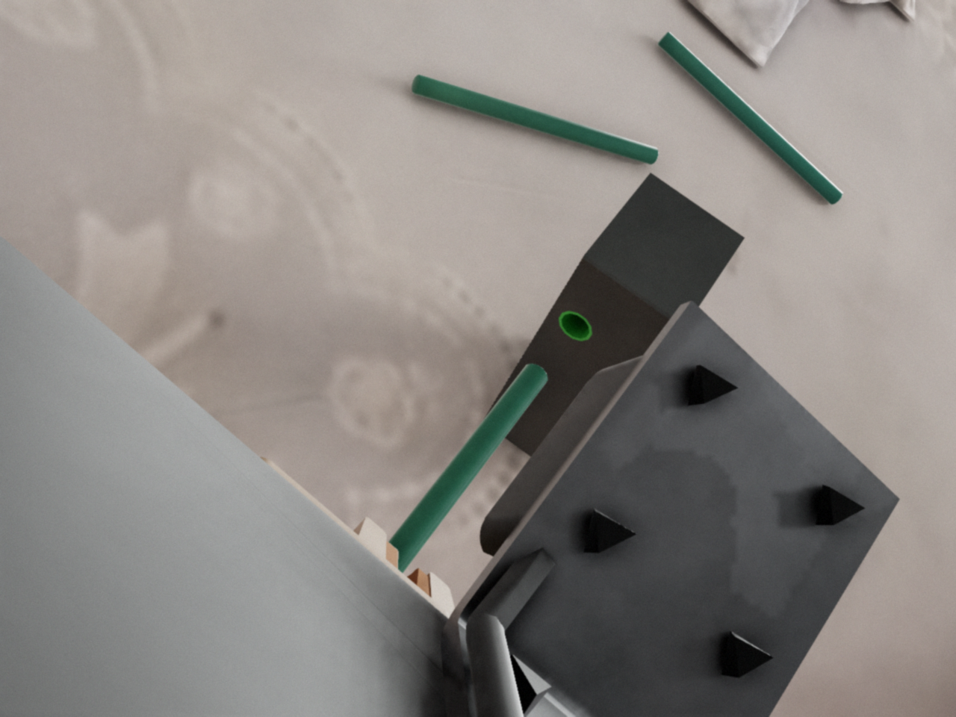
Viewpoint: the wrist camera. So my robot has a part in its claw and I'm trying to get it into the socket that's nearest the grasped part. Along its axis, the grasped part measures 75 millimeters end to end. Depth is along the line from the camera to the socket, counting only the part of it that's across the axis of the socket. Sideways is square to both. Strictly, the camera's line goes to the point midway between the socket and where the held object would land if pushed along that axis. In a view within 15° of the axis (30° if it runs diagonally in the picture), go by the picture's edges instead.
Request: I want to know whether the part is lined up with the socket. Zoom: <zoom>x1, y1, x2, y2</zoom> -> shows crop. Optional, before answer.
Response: <zoom>460, 280, 680, 500</zoom>
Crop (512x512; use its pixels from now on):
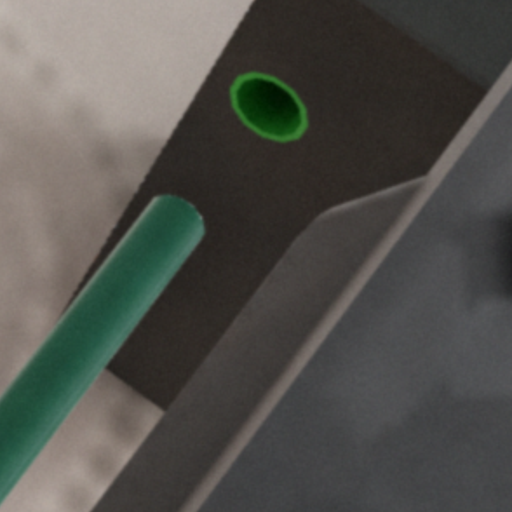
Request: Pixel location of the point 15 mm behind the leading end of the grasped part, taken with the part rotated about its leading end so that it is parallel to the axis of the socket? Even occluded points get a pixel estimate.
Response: [85, 338]
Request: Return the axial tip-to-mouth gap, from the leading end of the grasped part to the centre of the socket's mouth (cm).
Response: 1.7
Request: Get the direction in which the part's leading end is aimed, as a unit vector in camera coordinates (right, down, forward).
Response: [0.52, -0.63, 0.58]
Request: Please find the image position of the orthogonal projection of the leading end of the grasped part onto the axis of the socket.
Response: [172, 233]
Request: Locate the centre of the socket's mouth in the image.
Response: [268, 107]
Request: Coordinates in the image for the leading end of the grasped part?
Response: [179, 215]
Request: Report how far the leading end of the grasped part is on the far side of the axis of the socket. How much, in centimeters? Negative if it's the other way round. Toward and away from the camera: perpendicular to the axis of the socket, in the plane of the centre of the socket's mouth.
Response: -0.2
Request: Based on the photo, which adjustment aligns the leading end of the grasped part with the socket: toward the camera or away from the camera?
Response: away
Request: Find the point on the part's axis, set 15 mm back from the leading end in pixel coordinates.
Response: [84, 339]
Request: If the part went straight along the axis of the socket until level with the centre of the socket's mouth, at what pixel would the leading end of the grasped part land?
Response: [276, 89]
